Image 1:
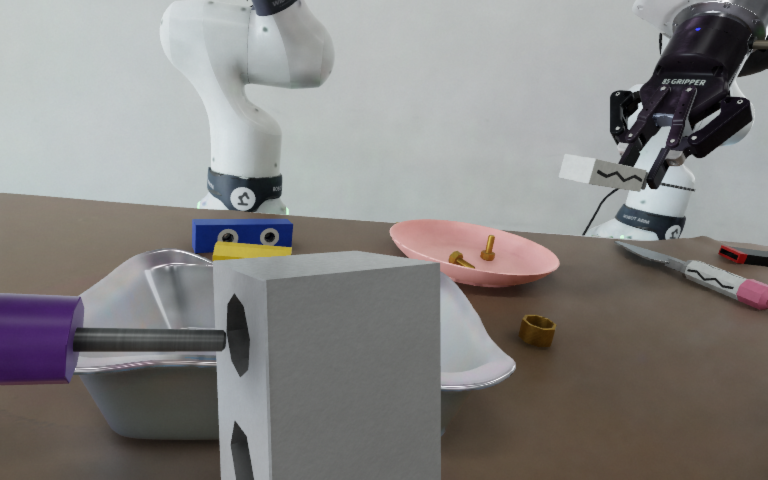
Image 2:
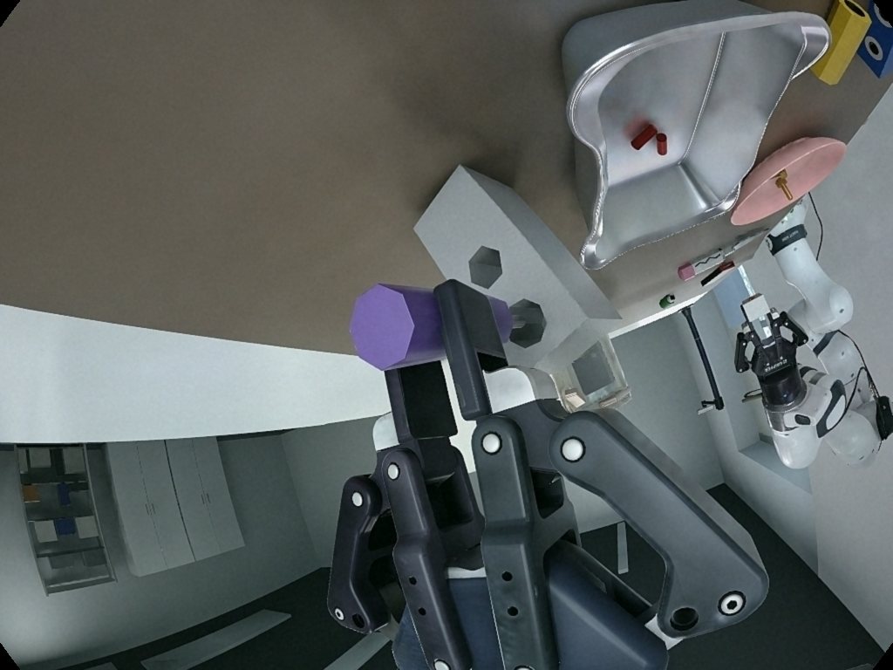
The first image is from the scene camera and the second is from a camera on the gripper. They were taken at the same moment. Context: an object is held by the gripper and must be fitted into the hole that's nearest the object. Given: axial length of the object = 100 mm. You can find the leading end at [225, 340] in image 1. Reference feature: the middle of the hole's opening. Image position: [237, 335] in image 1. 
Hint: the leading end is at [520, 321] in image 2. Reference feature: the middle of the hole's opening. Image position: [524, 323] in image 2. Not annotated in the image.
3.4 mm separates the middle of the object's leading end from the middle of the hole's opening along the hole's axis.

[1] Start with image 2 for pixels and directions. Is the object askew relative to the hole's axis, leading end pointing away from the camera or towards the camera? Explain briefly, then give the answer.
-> Leading end at [520, 321]
50 mm back along its center line: [472, 323]
If it were straight, that would be at [448, 321]
The difference has a component of 21.6 px towards the camera
At about 2.07 px/mm, that's 21.6 / 2.07 = 10.4 mm
Its back end leans asin(10.4 / 50) = 12° that way, so its leading end points away from the camera
Answer: away

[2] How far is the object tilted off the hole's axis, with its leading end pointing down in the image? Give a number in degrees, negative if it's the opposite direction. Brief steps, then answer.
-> Leading end at [520, 321]
50 mm back along its center line: [472, 323]
If it were straight, that would be at [448, 321]
The difference has a component of 1.7 px down in the image
At about 2.74 px/mm, that's 1.7 / 2.74 = 0.6 mm
Its back end leans asin(0.6 / 50) = 1° that way, so its leading end points up in the image
Answer: -1
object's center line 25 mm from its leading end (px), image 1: [125, 339]
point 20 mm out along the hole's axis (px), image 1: [160, 347]
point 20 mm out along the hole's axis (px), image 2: [501, 323]
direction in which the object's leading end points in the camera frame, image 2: [0.52, -0.05, 0.85]
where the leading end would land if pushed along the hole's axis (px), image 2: [523, 321]
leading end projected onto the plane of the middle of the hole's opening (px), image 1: [237, 338]

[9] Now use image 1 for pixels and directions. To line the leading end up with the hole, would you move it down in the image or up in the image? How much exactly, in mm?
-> 1.0 mm up
